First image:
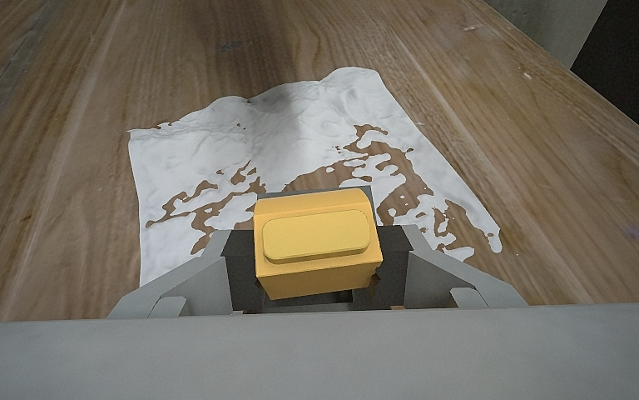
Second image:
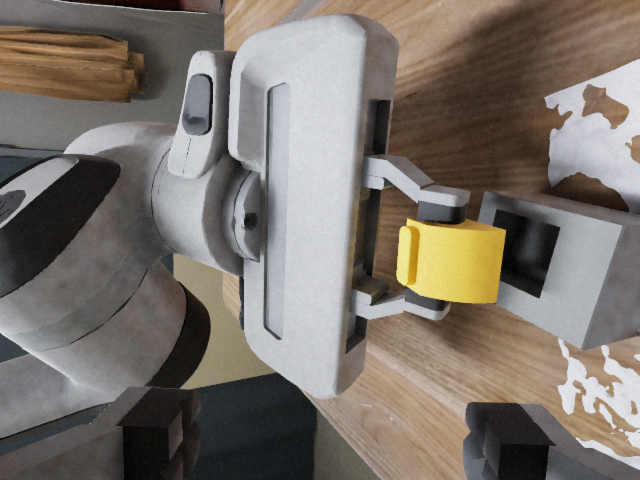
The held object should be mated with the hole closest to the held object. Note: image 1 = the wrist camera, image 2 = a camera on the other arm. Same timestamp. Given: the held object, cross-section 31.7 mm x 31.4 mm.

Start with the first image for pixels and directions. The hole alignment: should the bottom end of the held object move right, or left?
Left

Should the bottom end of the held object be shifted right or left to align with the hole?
Left

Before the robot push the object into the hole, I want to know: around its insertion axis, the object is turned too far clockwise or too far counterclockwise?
Too far counterclockwise

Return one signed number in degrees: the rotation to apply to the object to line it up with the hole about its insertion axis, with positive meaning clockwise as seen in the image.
5

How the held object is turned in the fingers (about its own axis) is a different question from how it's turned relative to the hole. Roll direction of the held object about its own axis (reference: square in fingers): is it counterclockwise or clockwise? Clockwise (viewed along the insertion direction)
Counterclockwise

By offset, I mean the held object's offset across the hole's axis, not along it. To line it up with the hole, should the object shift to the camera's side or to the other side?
the other side

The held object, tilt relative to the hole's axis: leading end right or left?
Left

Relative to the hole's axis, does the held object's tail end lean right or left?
Right

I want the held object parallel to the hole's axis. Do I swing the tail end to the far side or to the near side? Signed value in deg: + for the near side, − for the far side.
-12

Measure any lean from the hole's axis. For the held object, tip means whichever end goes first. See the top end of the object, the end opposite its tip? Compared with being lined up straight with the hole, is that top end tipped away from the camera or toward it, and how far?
Toward the camera, 12 degrees.
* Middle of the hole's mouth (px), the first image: (309, 264)
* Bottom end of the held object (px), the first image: (313, 247)
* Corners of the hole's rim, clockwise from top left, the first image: (270, 232), (347, 227), (355, 302), (265, 307)
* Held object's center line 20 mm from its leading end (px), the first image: (313, 224)
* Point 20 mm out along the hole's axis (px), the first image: (304, 237)
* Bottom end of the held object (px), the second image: (477, 257)
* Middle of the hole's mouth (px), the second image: (517, 251)
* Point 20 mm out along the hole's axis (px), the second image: (487, 253)
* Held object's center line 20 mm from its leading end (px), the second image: (439, 259)
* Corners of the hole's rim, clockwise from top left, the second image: (496, 208), (560, 227), (539, 298), (481, 271)
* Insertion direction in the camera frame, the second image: [0.89, -0.03, 0.46]
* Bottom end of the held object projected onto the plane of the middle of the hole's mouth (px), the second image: (507, 255)
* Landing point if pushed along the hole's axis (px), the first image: (318, 274)
